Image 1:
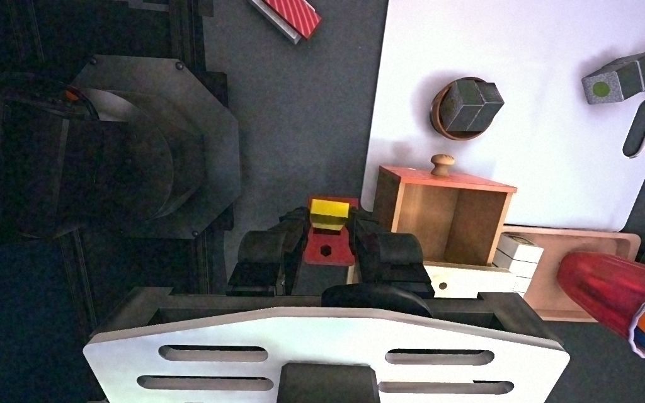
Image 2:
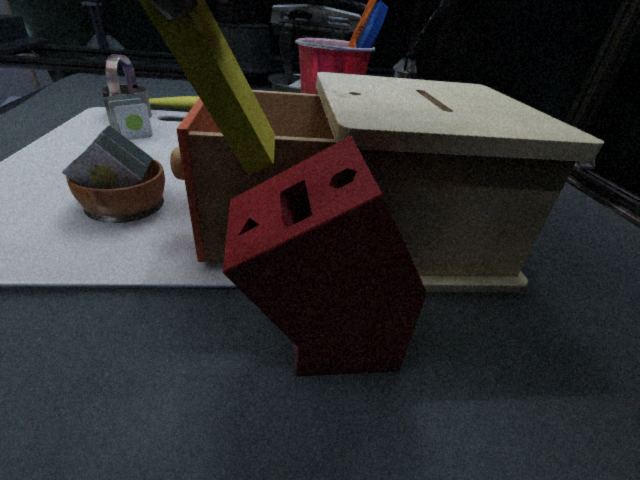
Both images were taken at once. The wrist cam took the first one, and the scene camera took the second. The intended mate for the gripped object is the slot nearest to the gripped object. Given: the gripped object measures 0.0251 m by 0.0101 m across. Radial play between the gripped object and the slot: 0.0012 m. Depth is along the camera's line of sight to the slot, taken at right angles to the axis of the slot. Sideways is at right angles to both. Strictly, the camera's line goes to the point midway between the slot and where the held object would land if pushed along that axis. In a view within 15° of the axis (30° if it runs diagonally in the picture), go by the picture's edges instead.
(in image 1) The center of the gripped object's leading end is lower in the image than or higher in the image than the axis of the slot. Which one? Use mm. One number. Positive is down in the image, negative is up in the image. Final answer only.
0
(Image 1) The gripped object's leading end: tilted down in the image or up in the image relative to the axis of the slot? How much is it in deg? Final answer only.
Up, 4°
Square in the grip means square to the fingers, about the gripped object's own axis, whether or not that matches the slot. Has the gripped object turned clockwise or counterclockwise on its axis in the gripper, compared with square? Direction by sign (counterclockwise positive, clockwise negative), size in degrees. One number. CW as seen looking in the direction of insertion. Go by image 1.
-5
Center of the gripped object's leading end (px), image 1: (327, 223)
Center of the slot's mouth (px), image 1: (327, 228)
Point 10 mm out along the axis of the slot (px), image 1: (327, 226)
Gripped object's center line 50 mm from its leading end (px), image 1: (328, 214)
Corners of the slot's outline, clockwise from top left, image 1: (313, 221), (340, 223), (340, 235), (312, 233)
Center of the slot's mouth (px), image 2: (294, 202)
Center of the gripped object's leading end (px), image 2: (263, 154)
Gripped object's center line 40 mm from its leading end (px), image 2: (198, 40)
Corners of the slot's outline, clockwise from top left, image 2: (279, 192), (304, 179), (312, 215), (283, 229)
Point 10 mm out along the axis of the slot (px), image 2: (282, 184)
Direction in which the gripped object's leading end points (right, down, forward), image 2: [0.38, 0.69, 0.61]
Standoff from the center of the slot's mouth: 24 mm
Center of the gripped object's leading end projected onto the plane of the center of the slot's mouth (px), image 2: (295, 202)
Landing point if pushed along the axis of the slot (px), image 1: (326, 228)
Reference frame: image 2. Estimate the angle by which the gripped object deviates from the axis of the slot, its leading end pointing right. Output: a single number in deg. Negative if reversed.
-4
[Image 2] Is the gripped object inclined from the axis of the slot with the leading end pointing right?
No
